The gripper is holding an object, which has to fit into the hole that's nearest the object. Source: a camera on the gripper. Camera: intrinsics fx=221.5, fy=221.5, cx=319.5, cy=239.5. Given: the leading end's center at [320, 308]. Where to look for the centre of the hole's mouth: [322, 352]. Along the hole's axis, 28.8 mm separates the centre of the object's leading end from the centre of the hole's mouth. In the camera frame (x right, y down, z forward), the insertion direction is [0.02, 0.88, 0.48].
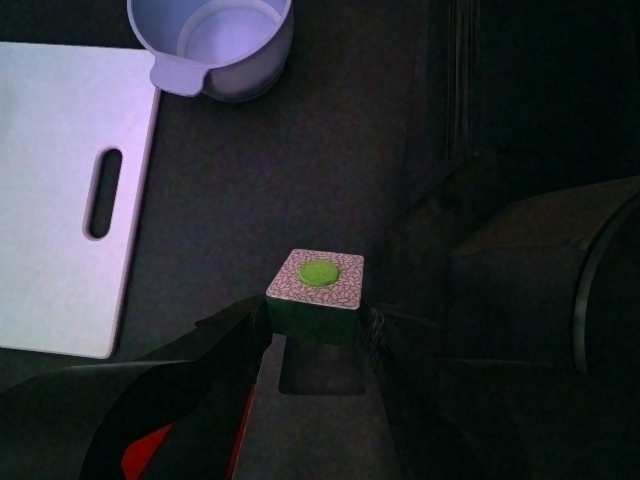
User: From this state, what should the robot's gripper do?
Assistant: Roll the object 11° anticlockwise, as seen from its tail end. Move the object 3 mm nearer to the camera. Then guide it straight in.
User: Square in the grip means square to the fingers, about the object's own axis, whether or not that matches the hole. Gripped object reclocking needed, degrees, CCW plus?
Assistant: +12°
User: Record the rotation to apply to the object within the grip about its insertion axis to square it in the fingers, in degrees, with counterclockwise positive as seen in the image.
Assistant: +12°
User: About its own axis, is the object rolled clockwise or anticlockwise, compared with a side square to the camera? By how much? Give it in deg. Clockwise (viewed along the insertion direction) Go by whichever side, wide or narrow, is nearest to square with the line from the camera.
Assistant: 12° clockwise
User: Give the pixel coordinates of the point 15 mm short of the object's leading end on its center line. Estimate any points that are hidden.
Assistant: [320, 284]
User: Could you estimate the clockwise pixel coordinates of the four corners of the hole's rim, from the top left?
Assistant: [289, 321], [356, 320], [368, 395], [276, 395]
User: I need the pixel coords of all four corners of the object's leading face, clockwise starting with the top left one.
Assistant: [295, 279], [361, 288], [356, 350], [268, 333]
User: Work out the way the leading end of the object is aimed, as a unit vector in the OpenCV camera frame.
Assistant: [0.01, 0.89, 0.47]
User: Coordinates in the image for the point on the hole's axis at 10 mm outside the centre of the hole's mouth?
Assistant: [322, 340]
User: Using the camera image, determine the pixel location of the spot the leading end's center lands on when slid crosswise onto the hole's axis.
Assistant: [321, 313]
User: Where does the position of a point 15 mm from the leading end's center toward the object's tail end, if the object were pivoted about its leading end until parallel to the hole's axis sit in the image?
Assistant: [319, 284]
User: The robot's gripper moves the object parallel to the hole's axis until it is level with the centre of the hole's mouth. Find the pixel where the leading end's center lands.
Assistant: [321, 346]
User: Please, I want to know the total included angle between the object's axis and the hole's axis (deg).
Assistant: 1
